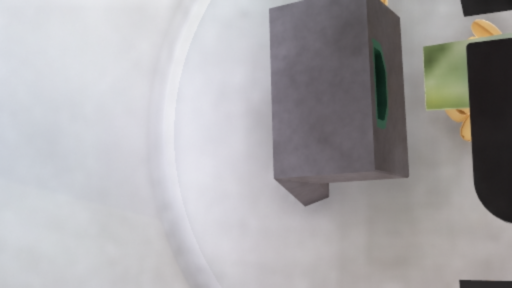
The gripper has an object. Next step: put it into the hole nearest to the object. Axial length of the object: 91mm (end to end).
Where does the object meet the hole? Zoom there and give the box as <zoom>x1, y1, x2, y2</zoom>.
<zoom>360, 20, 490, 150</zoom>
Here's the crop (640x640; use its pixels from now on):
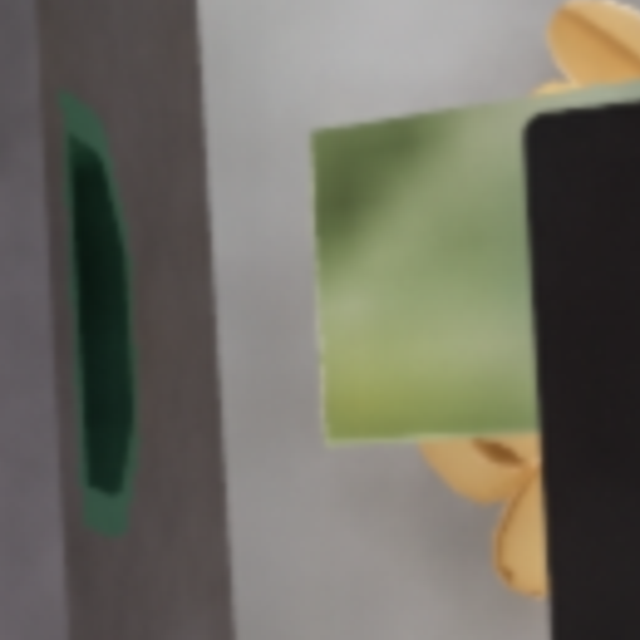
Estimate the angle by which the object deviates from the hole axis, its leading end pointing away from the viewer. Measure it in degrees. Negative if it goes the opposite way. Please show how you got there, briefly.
If it were straight, the object would be seen about 75° from end-on
It's seen about 86° from end-on
Its back end leans 86 - 75 = 11° away from the viewer, so its leading end points toward the viewer
So: -11
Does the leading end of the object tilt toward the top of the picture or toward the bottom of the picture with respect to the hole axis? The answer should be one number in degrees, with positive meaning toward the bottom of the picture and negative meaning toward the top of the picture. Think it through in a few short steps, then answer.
Leading end at [312, 293]
10 mm back along its center line: [499, 276]
If it were straight, that would be at [494, 266]
The difference has a component of 10.9 px toward the bottom of the picture
At about 18.26 px/mm, that's 10.9 / 18.26 = 0.6 mm
Its back end leans asin(0.6 / 10) = 3° that way, so its leading end points toward the top of the picture
So: -3
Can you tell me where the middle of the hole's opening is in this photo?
[104, 321]
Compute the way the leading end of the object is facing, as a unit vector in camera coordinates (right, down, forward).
[-0.94, 0.06, 0.35]
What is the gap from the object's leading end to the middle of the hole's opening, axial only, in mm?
12.2 mm
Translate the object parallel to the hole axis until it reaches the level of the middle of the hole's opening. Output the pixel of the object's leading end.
[104, 324]
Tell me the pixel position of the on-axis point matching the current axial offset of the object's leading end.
[312, 290]
